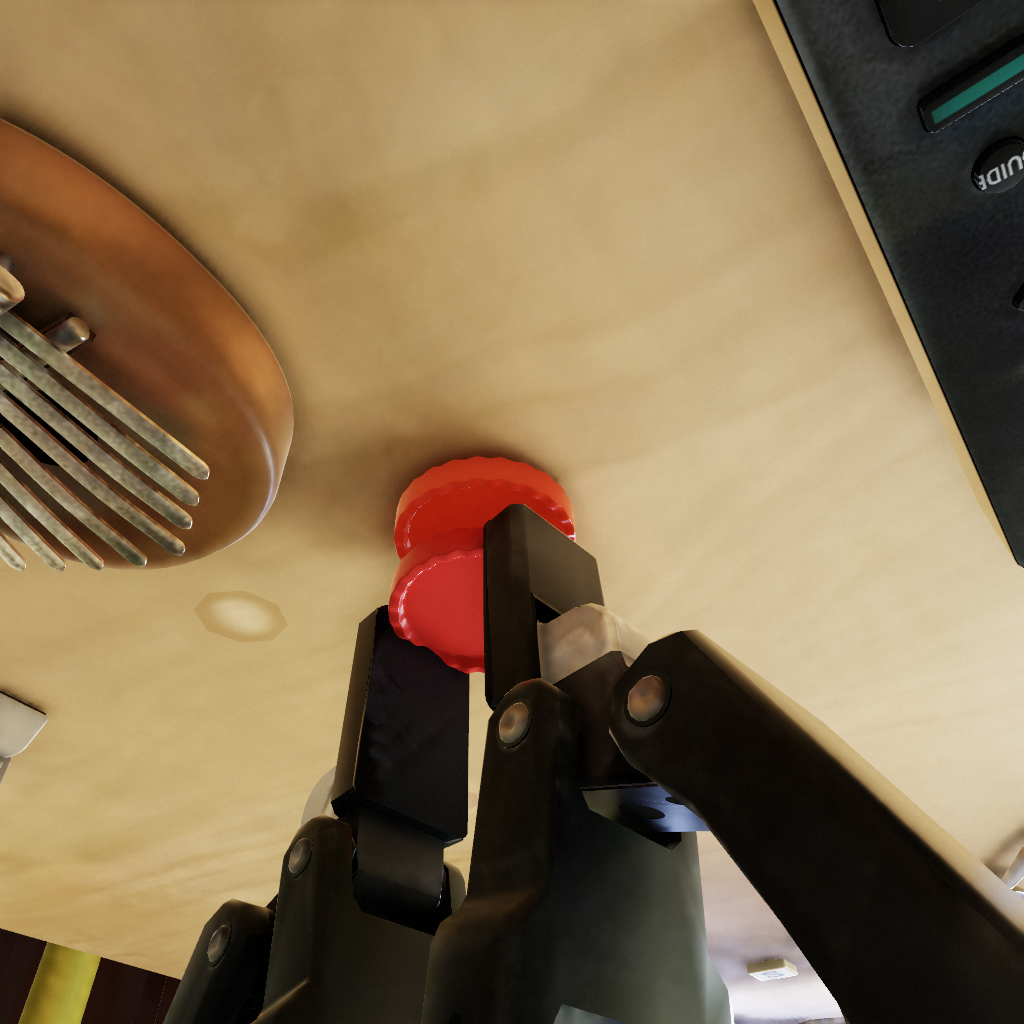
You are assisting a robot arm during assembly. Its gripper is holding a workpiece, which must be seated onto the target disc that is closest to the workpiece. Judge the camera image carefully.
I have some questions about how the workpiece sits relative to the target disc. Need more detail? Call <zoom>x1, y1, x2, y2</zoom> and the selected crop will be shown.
<zoom>330, 440, 650, 760</zoom>
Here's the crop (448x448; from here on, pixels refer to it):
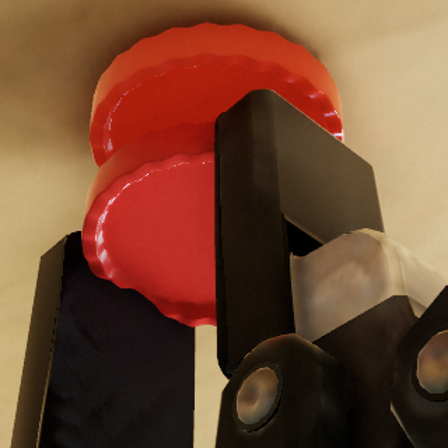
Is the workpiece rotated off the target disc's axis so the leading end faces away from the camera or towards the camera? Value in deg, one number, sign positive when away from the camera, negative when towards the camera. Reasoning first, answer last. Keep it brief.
If it were straight, the workpiece would be seen about 52° from end-on
It's seen about 46° from end-on
Its rear end leans 52 - 46 = 6° towards the camera, so its leading end points away from the camera
Final answer: 6
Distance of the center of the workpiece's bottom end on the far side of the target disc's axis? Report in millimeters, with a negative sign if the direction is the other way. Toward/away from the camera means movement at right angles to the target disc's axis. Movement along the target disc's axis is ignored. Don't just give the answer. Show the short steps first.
Leading end at [211, 212], target disc at [216, 147]
Gap along the axis ≈ 4.1 mm
Pushed straight on, it lands at [212, 187]
Its miss has a component of 40.0 px away from the camera
Scale that way ≈ 5.04 px/mm
Offset = 40.0 / 5.04 = 7.9 mm
Final answer: 7.9
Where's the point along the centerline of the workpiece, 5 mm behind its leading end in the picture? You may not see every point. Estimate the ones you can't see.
[211, 241]
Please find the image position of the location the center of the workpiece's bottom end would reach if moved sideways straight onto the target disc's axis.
[216, 172]
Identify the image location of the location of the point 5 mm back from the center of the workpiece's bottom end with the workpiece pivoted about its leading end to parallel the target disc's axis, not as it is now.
[211, 244]
